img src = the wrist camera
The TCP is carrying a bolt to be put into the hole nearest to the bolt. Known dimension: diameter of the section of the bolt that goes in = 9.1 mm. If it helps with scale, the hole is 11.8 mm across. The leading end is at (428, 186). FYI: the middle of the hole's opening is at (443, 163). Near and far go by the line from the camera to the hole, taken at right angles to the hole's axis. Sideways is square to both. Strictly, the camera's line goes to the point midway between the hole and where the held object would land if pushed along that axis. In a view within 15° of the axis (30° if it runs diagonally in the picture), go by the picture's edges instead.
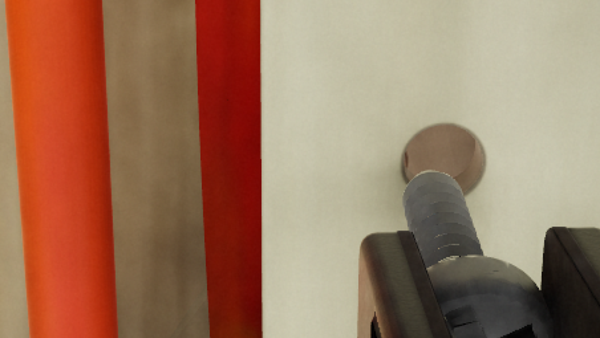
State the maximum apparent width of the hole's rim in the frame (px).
80 px
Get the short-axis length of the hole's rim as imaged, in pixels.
73 px
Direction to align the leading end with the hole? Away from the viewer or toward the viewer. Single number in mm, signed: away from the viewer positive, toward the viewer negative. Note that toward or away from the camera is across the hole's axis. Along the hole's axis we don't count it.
-2.1
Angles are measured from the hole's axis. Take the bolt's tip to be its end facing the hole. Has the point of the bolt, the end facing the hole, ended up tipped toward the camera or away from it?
Toward the camera
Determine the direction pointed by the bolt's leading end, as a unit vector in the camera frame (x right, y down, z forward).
[0.04, -0.42, 0.91]
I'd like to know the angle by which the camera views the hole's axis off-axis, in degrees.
20.9 degrees
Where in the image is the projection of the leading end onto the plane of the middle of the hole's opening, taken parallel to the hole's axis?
(427, 181)
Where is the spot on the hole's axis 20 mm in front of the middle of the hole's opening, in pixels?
(460, 210)
